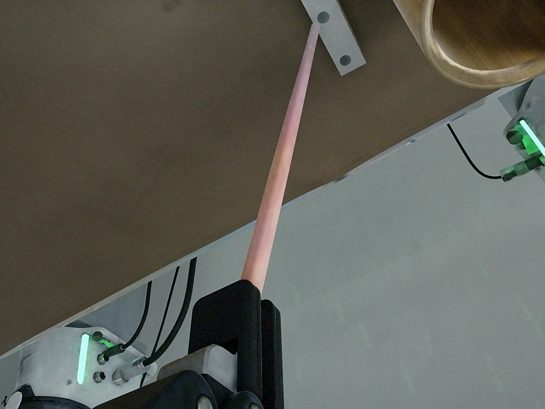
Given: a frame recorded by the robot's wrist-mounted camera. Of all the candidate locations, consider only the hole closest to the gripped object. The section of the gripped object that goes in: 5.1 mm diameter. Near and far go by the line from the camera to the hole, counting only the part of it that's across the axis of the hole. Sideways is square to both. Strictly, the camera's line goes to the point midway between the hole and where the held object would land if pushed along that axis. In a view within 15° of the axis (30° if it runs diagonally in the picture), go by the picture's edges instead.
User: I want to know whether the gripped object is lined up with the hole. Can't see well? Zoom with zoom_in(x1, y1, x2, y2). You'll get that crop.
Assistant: zoom_in(270, 0, 370, 100)
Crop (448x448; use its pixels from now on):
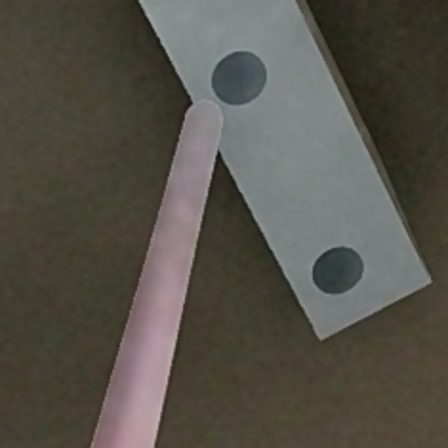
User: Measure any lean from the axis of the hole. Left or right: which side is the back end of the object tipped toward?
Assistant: Left
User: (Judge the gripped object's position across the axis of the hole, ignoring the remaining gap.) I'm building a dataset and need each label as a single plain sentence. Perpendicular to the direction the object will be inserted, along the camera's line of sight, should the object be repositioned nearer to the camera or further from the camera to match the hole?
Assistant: It should be repositioned further from the camera.
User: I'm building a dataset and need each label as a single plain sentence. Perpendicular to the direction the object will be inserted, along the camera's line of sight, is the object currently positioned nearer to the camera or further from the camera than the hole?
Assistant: It is positioned nearer to the camera.
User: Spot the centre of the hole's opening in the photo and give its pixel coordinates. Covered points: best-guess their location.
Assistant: [239, 78]
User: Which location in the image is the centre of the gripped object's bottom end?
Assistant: [206, 112]
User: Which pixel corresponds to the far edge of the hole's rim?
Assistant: [247, 103]
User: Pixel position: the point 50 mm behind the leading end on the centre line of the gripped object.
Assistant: [154, 320]
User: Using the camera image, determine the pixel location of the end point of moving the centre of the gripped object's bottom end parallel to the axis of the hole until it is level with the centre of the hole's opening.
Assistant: [185, 46]
